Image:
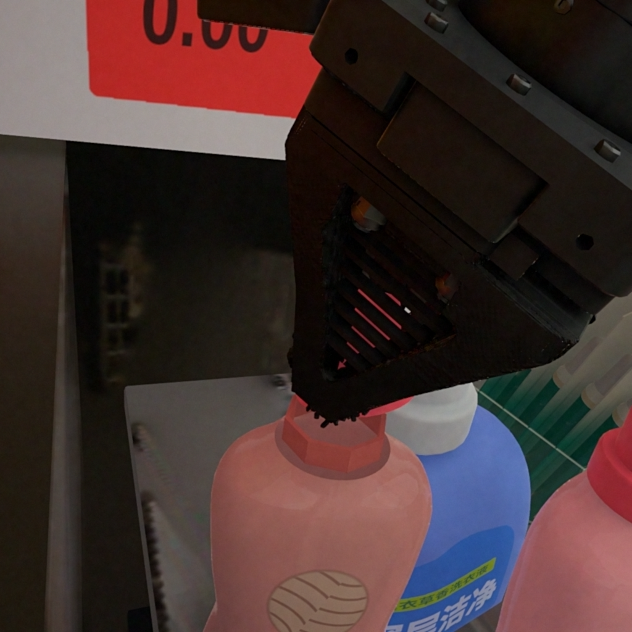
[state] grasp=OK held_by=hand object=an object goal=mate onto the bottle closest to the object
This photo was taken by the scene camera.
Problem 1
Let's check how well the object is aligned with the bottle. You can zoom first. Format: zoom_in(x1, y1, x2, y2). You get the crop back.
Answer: zoom_in(260, 280, 470, 490)
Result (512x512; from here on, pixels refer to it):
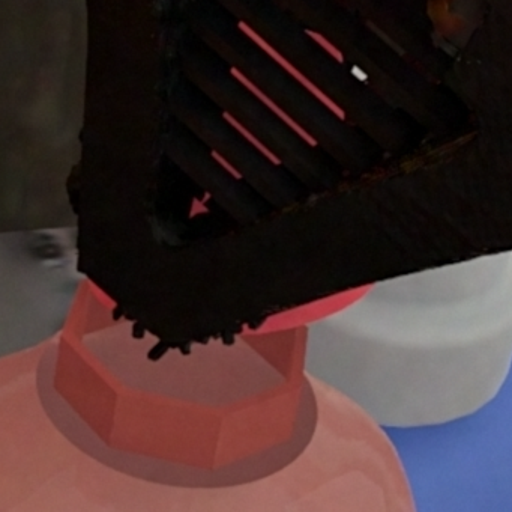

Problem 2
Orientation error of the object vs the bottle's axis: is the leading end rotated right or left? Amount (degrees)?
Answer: right, 13°

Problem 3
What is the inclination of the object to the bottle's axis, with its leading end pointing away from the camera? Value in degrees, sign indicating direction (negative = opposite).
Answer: -5

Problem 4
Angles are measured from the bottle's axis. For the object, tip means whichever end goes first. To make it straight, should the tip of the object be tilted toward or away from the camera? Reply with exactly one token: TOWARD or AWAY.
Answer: AWAY

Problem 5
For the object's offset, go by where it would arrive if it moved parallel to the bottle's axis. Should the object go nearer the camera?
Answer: Yes

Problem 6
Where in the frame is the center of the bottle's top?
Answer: [186, 331]

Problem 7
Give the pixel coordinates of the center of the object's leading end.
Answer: [234, 261]

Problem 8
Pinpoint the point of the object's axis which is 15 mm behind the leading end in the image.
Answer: [227, 148]

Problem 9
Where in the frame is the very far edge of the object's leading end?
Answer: [247, 198]

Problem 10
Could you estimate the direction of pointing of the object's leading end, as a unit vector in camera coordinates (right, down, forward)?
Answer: [0.08, 0.94, 0.34]

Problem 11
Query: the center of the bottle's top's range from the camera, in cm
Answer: 17.9 cm

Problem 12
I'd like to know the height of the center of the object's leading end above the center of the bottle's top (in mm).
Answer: 4.8 mm

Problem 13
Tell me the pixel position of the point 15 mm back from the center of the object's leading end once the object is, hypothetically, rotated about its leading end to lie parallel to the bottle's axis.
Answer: [254, 155]

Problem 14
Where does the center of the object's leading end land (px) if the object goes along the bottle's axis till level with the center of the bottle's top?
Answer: [227, 292]
